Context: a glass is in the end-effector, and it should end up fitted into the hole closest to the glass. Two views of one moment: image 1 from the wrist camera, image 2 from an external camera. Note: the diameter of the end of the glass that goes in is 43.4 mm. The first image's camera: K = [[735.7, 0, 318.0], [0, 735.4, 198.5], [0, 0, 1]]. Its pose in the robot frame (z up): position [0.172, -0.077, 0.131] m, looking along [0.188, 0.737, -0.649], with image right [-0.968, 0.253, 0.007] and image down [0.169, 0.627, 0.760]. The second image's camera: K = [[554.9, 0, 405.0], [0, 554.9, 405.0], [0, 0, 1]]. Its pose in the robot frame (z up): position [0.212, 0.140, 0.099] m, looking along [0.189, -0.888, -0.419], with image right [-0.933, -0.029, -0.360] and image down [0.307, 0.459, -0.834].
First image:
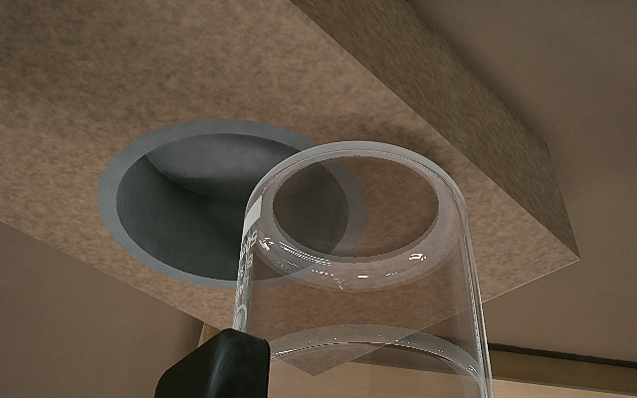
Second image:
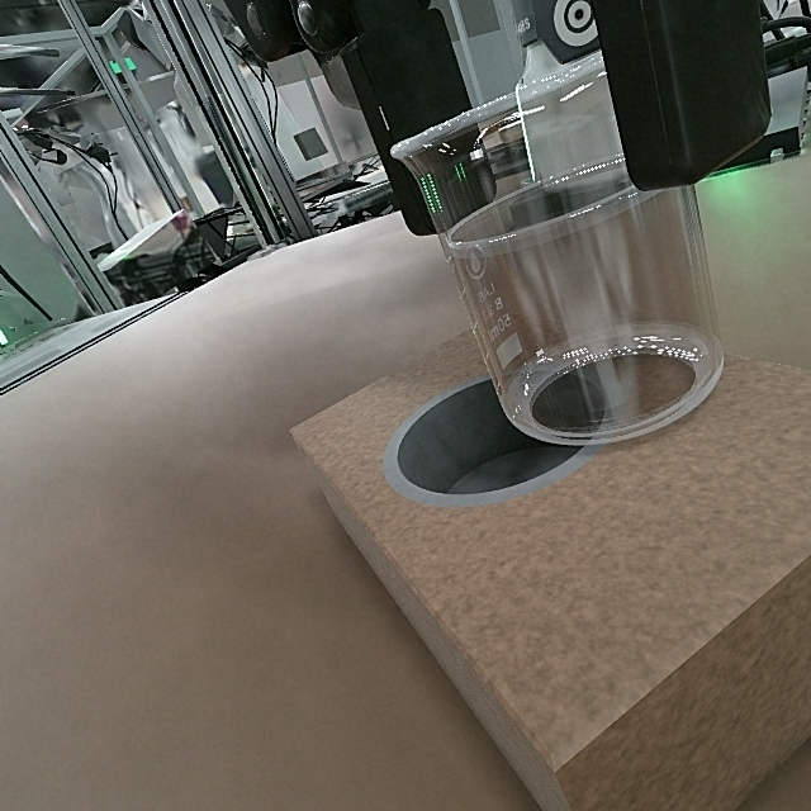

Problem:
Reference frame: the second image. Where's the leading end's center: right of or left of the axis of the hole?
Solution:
Right

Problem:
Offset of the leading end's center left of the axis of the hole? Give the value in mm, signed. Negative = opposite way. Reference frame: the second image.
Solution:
-24.9

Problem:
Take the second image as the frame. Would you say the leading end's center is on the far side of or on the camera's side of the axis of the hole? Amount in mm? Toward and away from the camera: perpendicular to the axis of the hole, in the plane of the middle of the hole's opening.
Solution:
Camera's side, 1.6 mm

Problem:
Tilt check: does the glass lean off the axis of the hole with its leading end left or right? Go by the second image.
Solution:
Right

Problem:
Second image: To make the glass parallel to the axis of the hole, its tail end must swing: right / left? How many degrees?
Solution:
Right, 2°

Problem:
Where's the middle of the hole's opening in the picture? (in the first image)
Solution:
(233, 216)

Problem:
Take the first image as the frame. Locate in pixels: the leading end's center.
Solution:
(355, 207)

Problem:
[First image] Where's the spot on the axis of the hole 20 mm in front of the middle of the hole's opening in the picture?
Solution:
(226, 299)

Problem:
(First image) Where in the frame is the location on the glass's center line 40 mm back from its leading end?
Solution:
(358, 392)

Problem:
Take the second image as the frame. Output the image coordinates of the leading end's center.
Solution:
(609, 393)

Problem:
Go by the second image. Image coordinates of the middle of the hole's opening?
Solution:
(495, 424)

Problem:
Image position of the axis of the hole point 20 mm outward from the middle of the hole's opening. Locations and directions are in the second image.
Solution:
(467, 346)

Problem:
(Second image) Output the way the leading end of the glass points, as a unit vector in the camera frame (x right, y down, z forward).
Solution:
[0.38, 0.83, 0.40]

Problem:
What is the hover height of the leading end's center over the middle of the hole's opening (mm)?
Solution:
0.8 mm

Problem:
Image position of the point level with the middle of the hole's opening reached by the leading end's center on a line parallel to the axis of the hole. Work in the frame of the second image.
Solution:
(610, 396)

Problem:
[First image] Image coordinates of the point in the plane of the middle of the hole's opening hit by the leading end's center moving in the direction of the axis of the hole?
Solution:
(355, 204)

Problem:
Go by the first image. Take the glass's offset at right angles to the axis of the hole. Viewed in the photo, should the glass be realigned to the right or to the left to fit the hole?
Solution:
Left

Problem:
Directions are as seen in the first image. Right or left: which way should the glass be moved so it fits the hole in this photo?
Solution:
left
